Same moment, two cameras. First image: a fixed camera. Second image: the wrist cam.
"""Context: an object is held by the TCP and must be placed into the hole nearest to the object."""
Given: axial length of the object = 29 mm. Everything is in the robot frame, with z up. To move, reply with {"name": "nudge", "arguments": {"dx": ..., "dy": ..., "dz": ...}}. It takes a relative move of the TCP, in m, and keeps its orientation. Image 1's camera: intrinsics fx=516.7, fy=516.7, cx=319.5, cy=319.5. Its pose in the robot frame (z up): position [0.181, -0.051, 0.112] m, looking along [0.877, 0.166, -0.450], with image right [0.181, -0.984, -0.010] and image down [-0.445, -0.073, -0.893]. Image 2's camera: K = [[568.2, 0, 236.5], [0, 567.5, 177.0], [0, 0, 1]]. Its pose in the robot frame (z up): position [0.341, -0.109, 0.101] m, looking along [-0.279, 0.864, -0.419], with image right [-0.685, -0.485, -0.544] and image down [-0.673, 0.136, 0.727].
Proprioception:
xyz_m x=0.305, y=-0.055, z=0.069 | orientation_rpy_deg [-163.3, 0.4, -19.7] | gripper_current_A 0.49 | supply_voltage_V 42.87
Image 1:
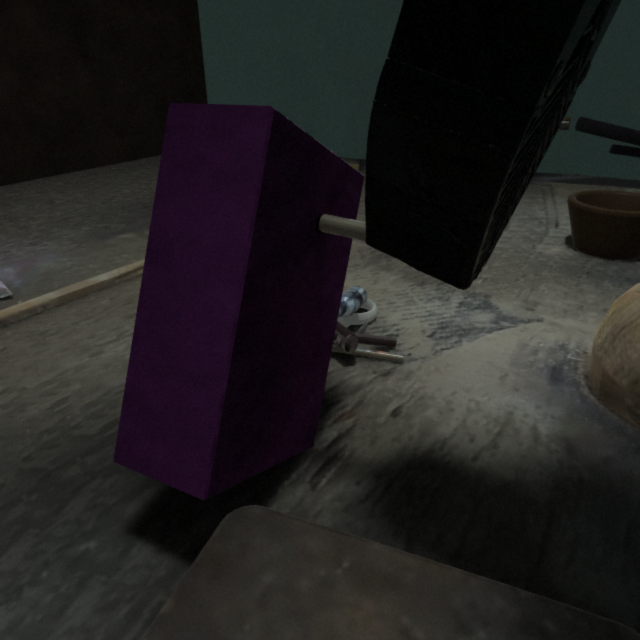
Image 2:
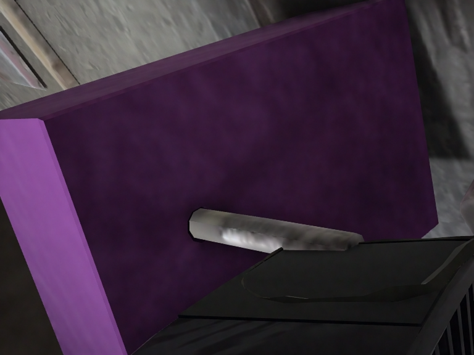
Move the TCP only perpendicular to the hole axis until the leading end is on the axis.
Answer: {"name": "nudge", "arguments": {"dx": -0.001, "dy": 0.000, "dz": 0.000}}

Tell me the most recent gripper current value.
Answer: 0.49 A
